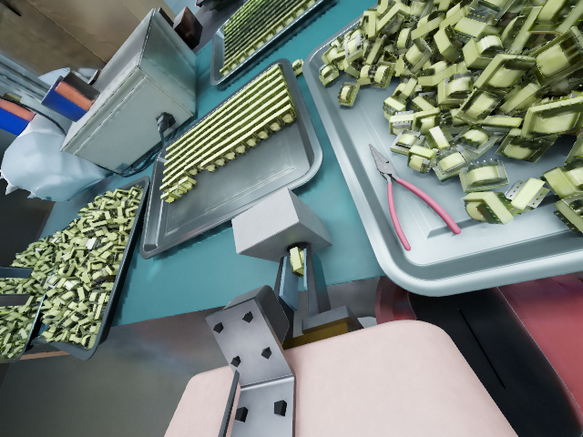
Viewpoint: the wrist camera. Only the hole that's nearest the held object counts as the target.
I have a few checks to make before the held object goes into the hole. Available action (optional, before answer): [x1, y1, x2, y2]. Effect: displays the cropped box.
[240, 210, 340, 310]
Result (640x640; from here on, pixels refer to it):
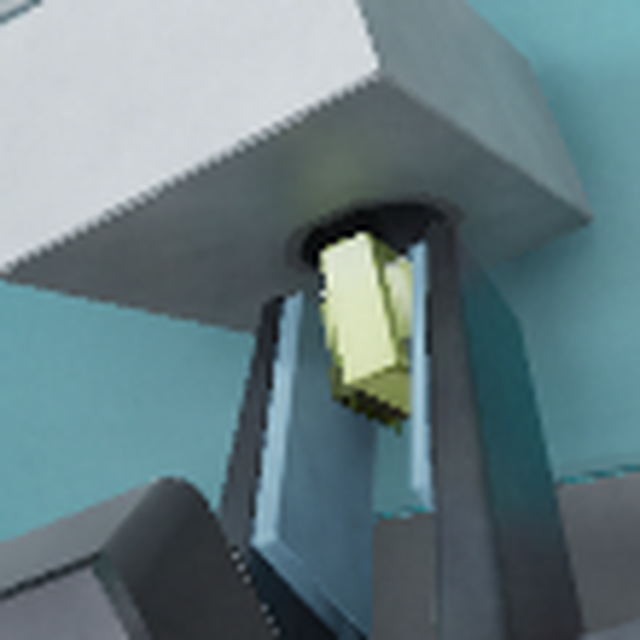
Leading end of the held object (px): (384, 268)
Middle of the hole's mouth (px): (375, 237)
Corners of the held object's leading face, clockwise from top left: (319, 250), (366, 229), (443, 284), (400, 303)
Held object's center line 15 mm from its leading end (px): (404, 360)
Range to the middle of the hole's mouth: 18.9 cm
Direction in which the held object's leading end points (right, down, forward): [-0.17, -0.78, 0.60]
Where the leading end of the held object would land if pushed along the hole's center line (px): (372, 232)
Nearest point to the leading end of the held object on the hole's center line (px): (386, 273)
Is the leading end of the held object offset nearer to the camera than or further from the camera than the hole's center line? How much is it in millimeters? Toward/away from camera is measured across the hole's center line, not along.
Unclear from this view: somewhere between 9.0 mm nearer and 3.0 mm further. I'd look again from closer, or from another side.
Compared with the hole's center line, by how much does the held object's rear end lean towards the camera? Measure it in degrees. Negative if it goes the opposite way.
9
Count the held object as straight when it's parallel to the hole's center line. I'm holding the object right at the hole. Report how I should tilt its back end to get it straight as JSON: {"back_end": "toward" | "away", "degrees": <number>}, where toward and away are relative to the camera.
{"back_end": "away", "degrees": 9}
